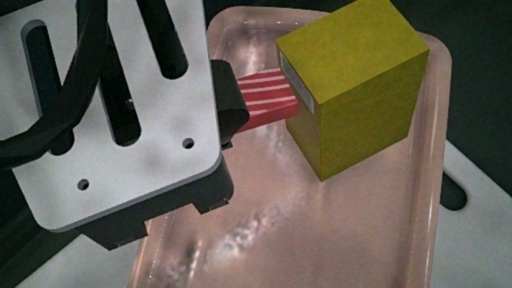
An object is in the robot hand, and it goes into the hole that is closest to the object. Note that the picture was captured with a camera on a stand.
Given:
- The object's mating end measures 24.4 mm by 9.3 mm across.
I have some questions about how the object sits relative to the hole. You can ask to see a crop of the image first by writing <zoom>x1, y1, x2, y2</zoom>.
<zoom>240, 40, 360, 160</zoom>
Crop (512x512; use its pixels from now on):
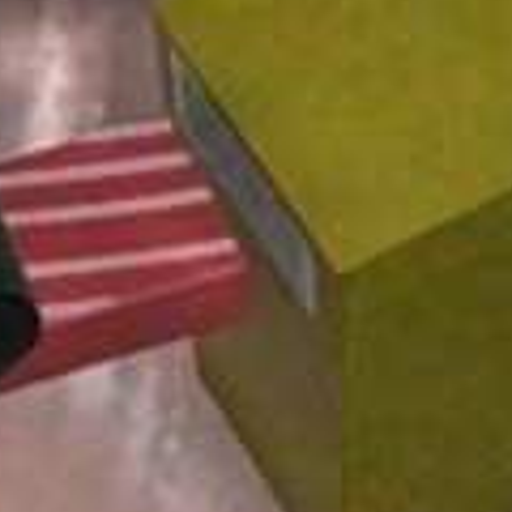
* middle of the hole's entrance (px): (242, 181)
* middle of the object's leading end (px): (210, 213)
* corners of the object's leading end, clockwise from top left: (166, 109), (252, 263), (255, 320), (171, 166)
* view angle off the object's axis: 78 degrees
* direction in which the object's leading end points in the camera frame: [0.94, -0.32, 0.13]
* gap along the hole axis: 6 mm
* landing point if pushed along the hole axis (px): (257, 190)
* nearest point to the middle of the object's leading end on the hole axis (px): (195, 204)
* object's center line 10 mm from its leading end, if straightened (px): (126, 255)

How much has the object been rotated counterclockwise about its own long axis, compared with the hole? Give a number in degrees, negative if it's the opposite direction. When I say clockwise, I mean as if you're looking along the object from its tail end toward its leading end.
9

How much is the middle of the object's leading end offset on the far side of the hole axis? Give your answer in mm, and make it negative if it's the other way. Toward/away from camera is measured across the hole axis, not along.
-4

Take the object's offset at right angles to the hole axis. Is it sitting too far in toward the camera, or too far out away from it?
Too far in toward the camera

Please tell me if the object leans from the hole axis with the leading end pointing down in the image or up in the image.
down

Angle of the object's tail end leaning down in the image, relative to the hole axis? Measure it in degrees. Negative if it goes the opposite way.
-8
